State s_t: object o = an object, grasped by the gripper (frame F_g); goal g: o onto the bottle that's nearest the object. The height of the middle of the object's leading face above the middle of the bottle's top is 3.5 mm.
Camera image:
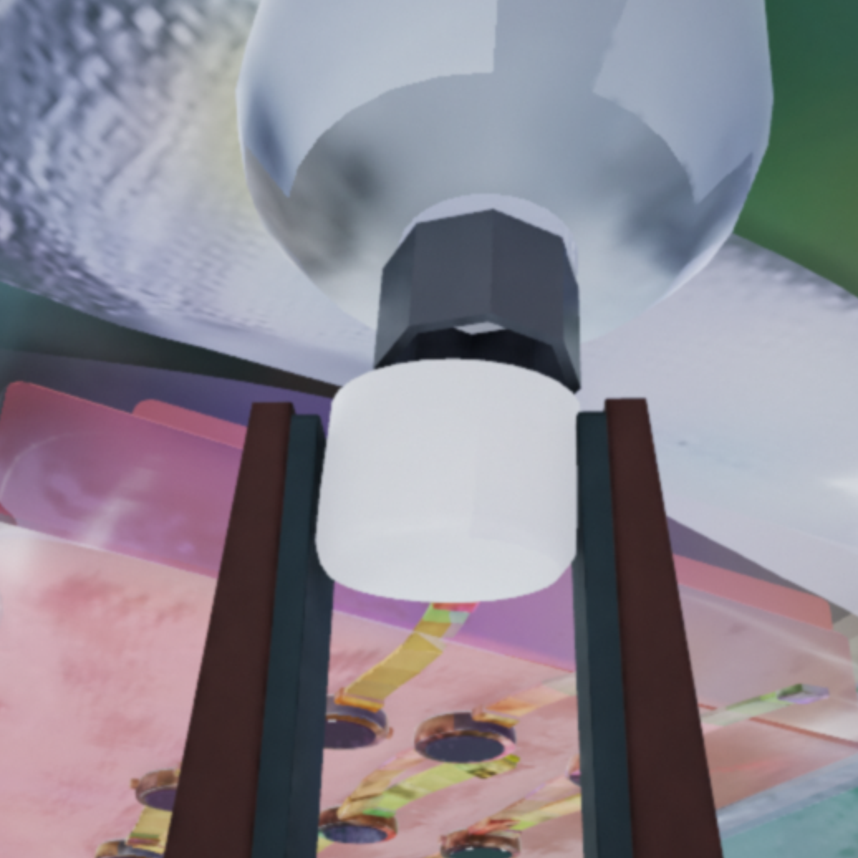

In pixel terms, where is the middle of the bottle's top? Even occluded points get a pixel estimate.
(478, 378)
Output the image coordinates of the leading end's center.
(455, 413)
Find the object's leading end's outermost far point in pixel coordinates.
(454, 459)
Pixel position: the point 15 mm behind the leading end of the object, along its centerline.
(453, 541)
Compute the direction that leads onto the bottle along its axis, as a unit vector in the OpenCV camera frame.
[0.04, -0.83, 0.56]
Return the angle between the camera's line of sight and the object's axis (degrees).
66.4°
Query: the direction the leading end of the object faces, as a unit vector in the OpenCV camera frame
[0.02, -0.92, 0.39]
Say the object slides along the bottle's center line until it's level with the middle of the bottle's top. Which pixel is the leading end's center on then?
(456, 388)
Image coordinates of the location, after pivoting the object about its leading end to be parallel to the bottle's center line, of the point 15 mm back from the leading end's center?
(450, 530)
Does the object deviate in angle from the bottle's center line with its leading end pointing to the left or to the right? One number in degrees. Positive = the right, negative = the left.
-1.3
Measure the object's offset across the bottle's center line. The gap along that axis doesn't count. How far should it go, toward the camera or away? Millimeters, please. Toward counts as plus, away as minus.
+2 mm
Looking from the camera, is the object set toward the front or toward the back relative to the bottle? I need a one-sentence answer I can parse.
It is set toward the back.
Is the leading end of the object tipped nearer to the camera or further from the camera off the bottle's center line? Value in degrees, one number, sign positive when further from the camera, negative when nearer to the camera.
-11.0
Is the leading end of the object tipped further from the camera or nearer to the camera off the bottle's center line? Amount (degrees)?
Nearer, 11.0°
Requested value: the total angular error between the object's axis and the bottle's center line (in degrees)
11.1°
